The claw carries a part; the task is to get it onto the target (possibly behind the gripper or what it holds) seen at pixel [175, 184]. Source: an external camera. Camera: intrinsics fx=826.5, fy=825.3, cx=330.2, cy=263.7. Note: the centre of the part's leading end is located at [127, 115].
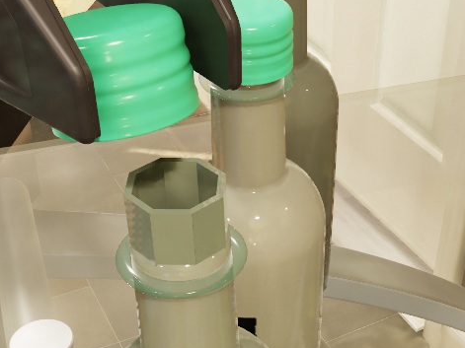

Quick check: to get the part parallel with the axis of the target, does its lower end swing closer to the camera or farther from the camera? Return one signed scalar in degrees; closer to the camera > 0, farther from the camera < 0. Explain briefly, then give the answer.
Lower end at [127, 115]
10 mm back along its center line: [113, 59]
If it were straight, that would be at [120, 62]
The difference has a component of 6.0 px farther from the camera
At about 2.73 px/mm, that's 6.0 / 2.73 = 2.2 mm
Its top leans asin(2.2 / 10) = 13° that way, so its lower end points closer to the camera
Answer: -13
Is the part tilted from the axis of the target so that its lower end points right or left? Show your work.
Lower end at [127, 115]
10 mm back along its center line: [113, 59]
If it were straight, that would be at [120, 62]
The difference has a component of 7.5 px left
At about 6.14 px/mm, that's 7.5 / 6.14 = 1.2 mm
Its top leans asin(1.2 / 10) = 7° that way, so its lower end points right
Answer: Right
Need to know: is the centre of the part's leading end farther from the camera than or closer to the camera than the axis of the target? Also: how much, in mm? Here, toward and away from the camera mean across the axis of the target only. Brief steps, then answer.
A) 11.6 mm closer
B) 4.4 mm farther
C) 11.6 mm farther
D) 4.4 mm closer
Lower end at [127, 115], target at [175, 184]
Gap along the axis ≈ 18.4 mm
Pushed straight on, it lands at [138, 201]
Its miss has a component of 13.2 px closer to the camera
Scale that way ≈ 3.02 px/mm
Offset = 13.2 / 3.02 = 4.4 mm
Answer: D
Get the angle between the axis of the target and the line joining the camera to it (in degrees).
55°
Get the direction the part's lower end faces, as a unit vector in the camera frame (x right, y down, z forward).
[0.12, 0.86, 0.49]
